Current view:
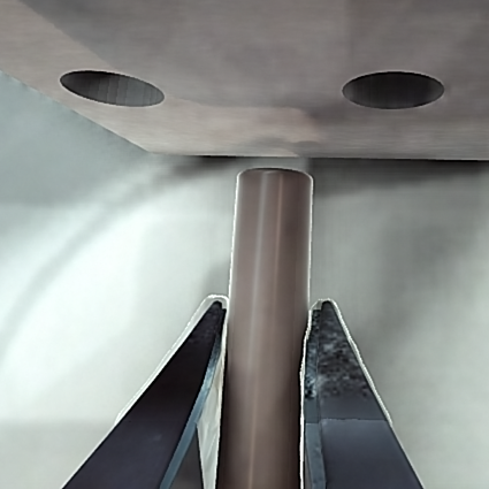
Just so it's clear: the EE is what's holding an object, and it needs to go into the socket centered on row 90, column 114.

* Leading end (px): (275, 175)
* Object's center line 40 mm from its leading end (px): (261, 464)
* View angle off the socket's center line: 75°
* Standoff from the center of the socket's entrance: 9.0 mm

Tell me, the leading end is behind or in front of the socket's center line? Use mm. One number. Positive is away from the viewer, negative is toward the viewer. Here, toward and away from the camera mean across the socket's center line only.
10.5

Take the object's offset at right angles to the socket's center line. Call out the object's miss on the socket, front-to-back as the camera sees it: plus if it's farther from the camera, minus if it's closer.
+10.5 mm

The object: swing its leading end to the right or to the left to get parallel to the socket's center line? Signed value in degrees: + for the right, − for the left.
1

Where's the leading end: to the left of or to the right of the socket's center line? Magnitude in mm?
Right, 25.3 mm
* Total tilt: 1°
